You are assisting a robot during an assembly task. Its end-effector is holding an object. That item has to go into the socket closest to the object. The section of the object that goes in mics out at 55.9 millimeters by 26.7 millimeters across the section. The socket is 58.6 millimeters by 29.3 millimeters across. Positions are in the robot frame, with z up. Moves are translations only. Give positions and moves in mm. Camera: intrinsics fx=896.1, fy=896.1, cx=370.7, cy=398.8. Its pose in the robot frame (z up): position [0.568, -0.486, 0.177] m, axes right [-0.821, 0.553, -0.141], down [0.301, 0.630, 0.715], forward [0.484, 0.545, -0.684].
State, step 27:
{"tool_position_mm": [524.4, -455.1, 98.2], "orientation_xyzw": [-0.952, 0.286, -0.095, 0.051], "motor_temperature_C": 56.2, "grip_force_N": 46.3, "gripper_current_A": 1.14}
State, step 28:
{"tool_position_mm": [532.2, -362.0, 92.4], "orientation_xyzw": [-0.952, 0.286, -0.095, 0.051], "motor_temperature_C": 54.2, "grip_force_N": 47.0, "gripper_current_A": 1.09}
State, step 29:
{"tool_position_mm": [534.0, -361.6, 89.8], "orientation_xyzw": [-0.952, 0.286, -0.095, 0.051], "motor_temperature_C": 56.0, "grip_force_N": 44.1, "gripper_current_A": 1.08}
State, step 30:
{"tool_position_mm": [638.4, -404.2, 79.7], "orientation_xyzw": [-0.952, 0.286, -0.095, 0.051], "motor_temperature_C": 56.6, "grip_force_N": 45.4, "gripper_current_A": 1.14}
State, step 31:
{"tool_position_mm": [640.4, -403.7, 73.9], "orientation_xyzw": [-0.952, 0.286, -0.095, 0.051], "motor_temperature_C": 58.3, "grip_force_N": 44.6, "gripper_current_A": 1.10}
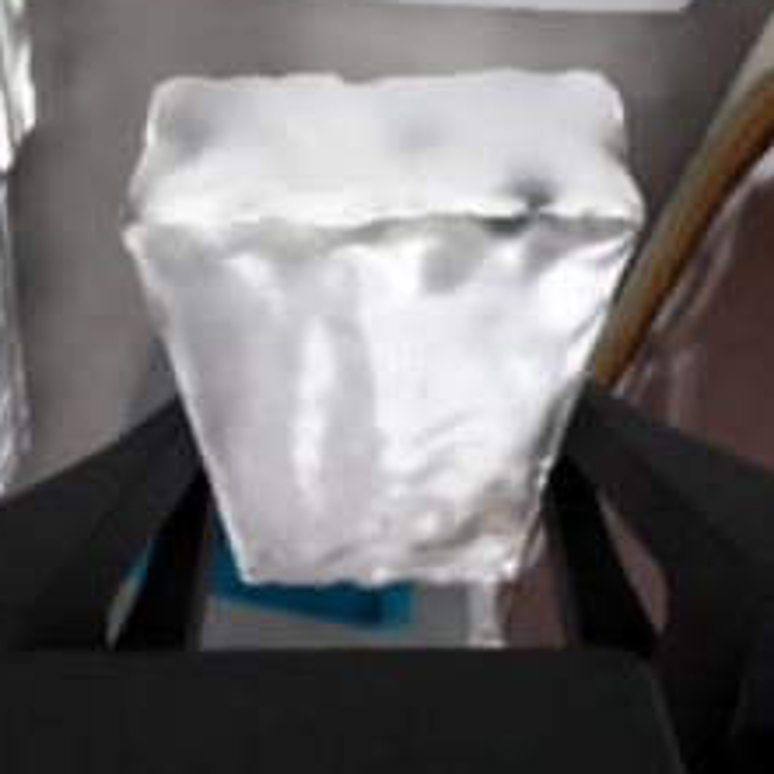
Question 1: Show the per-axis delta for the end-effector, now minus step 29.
[106.4, -42.1, -15.9]
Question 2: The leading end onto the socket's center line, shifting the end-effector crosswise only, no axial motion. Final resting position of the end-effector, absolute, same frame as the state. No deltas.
[654.3, -417.7, 66.8]
